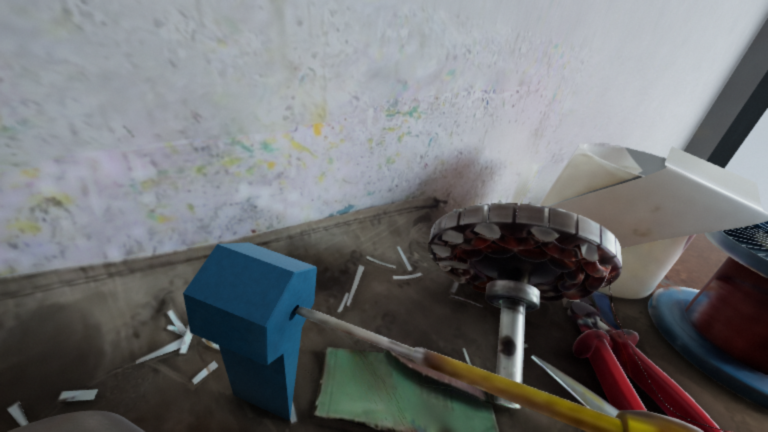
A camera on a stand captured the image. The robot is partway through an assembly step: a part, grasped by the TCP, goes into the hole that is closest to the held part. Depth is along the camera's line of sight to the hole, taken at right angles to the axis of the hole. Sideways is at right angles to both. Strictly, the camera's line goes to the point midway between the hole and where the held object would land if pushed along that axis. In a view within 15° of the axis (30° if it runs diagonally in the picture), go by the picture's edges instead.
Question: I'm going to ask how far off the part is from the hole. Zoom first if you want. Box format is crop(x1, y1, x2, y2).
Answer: crop(270, 250, 370, 350)
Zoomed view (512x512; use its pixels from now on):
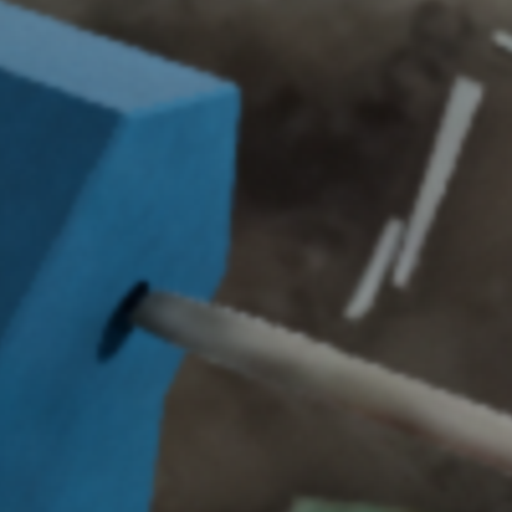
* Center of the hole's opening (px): [123, 321]
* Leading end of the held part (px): [140, 304]
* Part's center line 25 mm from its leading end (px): [440, 418]
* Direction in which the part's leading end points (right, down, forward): [-0.93, -0.25, 0.28]
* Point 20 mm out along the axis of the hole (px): [355, 411]
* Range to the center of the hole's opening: 14.6 cm
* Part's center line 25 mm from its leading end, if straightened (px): [445, 423]
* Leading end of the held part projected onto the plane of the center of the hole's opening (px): [107, 291]
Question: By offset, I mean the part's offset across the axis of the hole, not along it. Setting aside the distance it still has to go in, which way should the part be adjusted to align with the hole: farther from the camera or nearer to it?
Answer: Farther
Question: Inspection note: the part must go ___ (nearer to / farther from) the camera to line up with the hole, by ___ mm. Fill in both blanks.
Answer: Farther from, 6 mm
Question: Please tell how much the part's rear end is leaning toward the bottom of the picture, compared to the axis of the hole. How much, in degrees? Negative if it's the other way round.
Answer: -0.3
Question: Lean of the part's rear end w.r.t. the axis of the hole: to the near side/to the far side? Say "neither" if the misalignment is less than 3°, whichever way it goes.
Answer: Near side
